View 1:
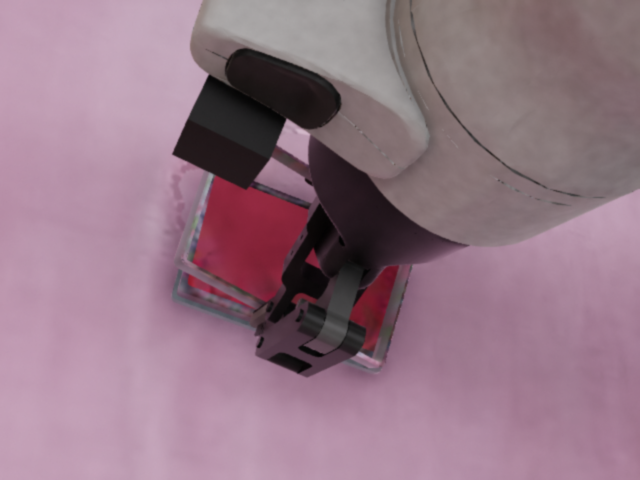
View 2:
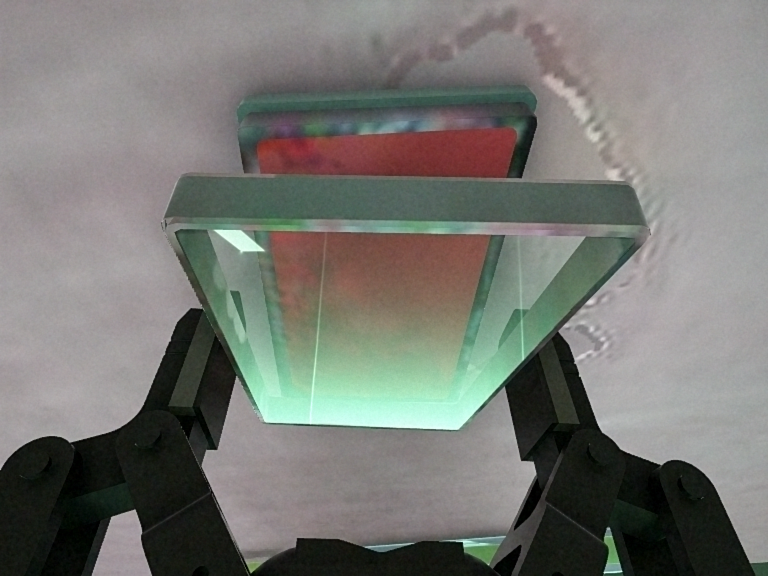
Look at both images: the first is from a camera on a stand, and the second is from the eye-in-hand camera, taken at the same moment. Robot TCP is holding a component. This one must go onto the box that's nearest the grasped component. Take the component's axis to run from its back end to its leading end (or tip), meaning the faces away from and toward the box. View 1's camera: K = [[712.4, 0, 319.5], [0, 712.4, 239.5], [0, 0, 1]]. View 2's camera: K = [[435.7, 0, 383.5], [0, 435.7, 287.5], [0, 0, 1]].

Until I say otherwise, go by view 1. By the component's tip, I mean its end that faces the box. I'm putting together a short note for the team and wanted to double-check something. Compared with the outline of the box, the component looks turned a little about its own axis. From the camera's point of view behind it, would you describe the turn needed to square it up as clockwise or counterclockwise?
Counterclockwise
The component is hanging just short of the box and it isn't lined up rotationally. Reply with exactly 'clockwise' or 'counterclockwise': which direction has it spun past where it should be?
clockwise
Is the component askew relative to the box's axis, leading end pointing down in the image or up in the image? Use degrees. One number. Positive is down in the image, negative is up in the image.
-5
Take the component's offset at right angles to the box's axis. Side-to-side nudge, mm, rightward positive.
6 mm
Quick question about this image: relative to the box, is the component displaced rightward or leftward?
It's displaced leftward.
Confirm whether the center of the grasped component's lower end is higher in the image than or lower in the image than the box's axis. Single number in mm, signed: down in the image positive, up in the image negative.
-1
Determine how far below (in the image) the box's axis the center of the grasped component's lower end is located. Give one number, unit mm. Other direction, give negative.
-1
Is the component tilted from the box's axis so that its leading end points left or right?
Left
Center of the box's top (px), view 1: [299, 264]
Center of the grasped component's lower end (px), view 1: [298, 249]
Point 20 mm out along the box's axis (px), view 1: [309, 253]
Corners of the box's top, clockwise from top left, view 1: [214, 164], [415, 242], [386, 366], [167, 289]
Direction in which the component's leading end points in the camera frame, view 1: [-0.53, 0.19, 0.83]
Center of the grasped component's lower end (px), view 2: [375, 334]
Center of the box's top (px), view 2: [376, 298]
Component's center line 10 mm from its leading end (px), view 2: [375, 367]
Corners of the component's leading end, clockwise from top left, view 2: [152, 143], [640, 183], [459, 406], [264, 398]
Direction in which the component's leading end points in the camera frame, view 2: [0.01, -0.85, 0.53]
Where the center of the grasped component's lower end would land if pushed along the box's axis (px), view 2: [375, 284]
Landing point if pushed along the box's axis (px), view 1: [288, 261]
